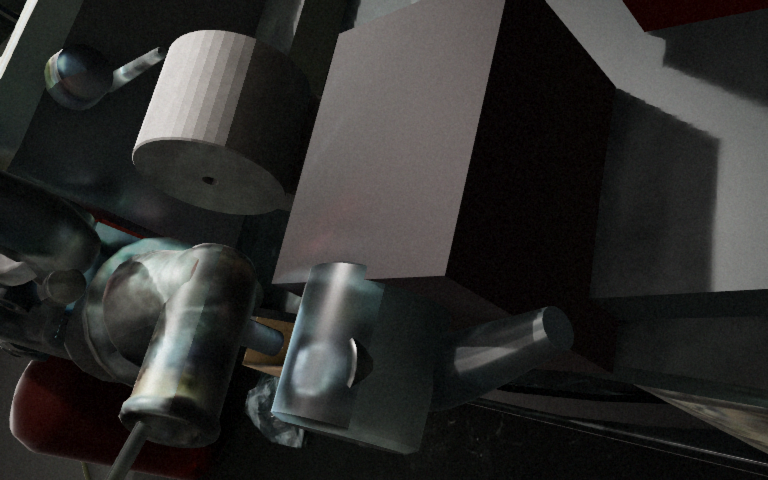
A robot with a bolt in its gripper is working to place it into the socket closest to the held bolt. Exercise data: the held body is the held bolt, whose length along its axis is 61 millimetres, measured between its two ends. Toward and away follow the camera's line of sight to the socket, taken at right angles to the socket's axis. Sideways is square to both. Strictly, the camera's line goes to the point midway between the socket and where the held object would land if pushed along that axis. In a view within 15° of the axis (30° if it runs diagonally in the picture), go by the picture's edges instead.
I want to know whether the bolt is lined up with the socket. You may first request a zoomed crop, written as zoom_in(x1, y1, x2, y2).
zoom_in(0, 10, 470, 480)
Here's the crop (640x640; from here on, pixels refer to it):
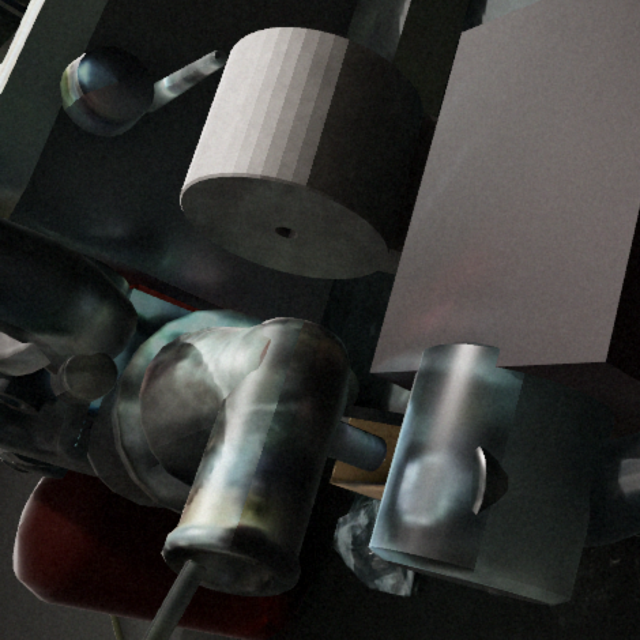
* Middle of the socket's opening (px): (286, 232)
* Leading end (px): (198, 563)
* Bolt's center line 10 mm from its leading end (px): (170, 613)
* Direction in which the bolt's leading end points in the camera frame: [0.39, -0.84, 0.38]
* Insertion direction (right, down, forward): [0.16, -0.91, 0.39]
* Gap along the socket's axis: 71.7 mm
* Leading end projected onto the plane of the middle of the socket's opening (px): (294, 234)
